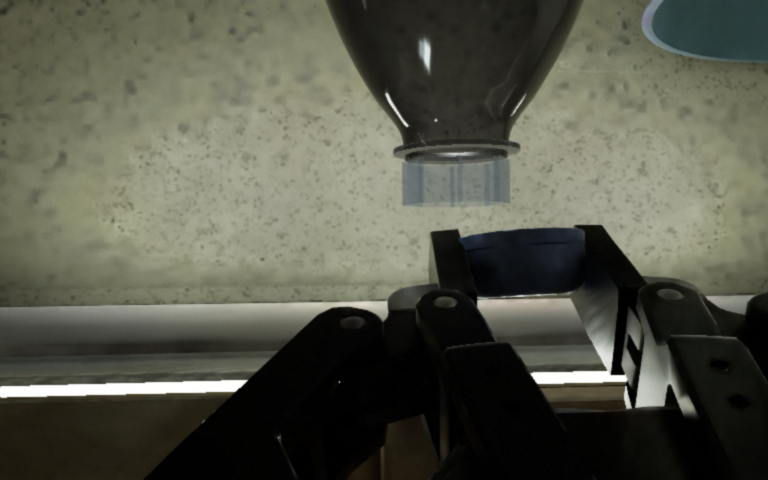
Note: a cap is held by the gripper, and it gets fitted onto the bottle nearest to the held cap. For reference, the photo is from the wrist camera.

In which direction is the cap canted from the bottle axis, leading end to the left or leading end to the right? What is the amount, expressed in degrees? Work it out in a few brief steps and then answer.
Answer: Leading end at (518, 235)
10 mm back along its center line: (521, 275)
If it were straight, that would be at (518, 275)
The difference has a component of 2.7 px to the right
At about 4.05 px/mm, that's 2.7 / 4.05 = 0.7 mm
Its rear end leans asin(0.7 / 10) = 4° that way, so its leading end points to the left
Answer: 4° left
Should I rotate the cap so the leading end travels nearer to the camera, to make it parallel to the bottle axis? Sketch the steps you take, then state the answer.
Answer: If it were straight, the cap would be seen about 90° from end-on
It's seen about 84° from end-on
Its rear end leans 90 - 84 = 6° nearer to the camera, so its leading end points further from the camera
Answer: Yes
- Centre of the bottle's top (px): (456, 205)
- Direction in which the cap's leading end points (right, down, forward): [-0.06, -0.99, 0.11]
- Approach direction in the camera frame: [-0.01, -1.00, 0.00]
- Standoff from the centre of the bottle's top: 7.9 mm
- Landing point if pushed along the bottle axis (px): (517, 204)
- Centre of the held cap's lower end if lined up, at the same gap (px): (456, 236)
